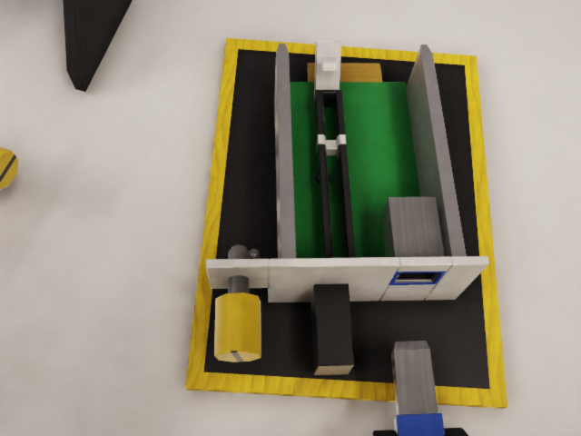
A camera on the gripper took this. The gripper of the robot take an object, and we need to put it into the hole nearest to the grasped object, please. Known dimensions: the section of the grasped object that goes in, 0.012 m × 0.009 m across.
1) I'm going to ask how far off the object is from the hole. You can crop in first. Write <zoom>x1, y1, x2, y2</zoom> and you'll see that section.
<zoom>310, 196, 550, 436</zoom>
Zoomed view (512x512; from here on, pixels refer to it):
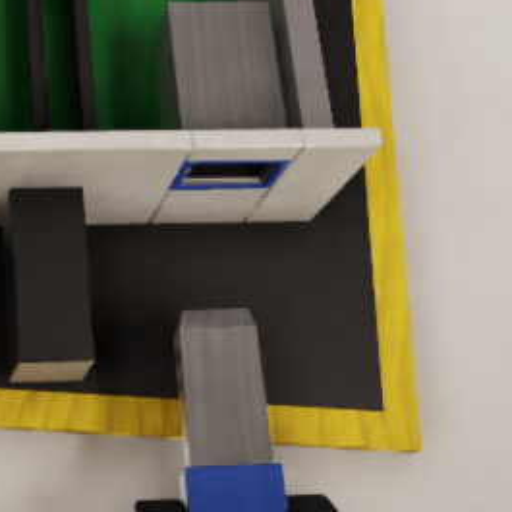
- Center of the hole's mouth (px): (228, 175)
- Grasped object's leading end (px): (212, 314)
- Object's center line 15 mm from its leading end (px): (222, 413)
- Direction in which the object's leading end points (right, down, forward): [-0.02, -0.91, 0.42]
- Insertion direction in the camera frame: [-0.03, -0.90, 0.43]
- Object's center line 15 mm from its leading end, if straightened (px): (223, 413)
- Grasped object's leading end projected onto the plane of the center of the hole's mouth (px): (197, 183)
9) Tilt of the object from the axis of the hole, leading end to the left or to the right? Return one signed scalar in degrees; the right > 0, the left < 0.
0.4
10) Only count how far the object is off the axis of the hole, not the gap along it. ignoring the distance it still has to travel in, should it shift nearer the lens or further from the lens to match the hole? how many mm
nearer the lens, 2.3 mm
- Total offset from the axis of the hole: 0.56 cm
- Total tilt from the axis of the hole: 0.5°
